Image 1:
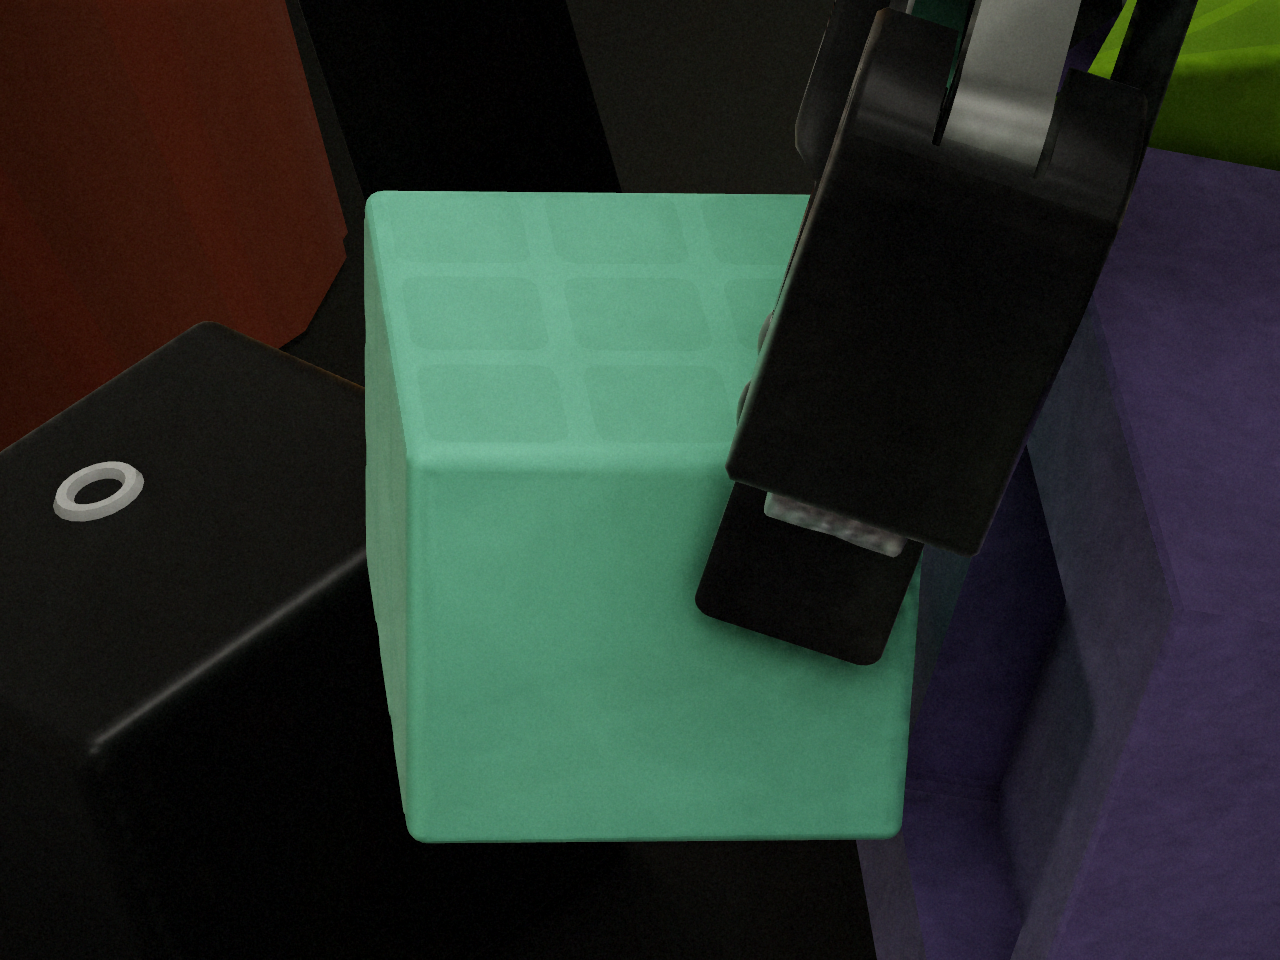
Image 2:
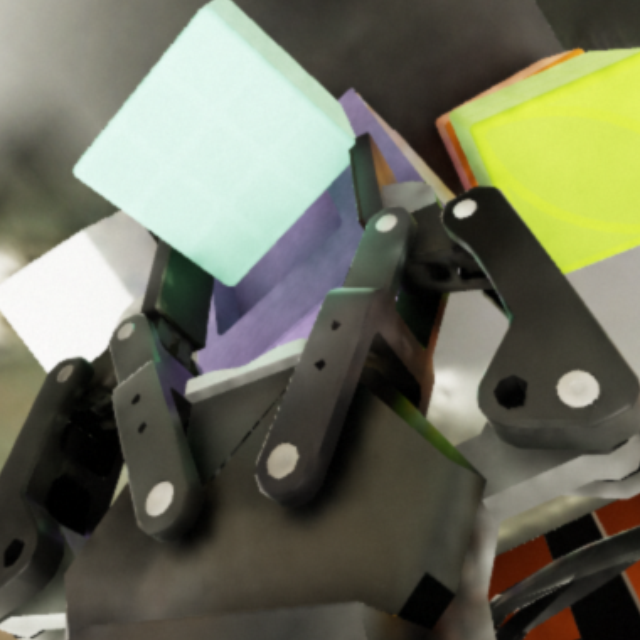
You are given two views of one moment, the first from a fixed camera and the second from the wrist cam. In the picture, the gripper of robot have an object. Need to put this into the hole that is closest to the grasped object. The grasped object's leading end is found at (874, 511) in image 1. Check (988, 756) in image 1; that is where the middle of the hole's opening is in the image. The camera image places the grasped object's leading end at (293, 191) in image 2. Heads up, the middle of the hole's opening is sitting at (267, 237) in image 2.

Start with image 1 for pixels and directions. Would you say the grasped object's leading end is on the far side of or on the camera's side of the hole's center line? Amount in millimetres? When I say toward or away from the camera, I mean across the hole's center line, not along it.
Far side, 12.2 mm
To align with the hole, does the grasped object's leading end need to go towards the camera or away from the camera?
Towards
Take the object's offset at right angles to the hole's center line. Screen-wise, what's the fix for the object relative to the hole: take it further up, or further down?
Take it further down on the screen.
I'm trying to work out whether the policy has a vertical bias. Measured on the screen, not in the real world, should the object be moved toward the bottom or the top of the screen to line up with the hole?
Bottom
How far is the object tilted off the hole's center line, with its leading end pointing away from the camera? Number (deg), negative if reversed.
-4
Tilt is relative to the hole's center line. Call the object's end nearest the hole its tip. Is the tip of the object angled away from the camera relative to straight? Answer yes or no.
no
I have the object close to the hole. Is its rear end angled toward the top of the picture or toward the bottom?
Bottom
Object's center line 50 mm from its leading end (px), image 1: (456, 533)
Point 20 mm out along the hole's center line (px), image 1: (823, 731)
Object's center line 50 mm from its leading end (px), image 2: (172, 93)
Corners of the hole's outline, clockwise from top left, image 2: (207, 248), (308, 150), (344, 223), (218, 339)
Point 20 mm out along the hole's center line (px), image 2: (227, 209)
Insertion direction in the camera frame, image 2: [0.66, 0.55, 0.51]
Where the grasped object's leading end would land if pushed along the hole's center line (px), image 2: (322, 215)
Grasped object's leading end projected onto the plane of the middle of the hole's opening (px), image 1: (996, 531)
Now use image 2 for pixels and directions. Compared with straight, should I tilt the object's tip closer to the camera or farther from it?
Farther from the camera.
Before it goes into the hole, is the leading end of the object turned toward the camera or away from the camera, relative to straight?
toward
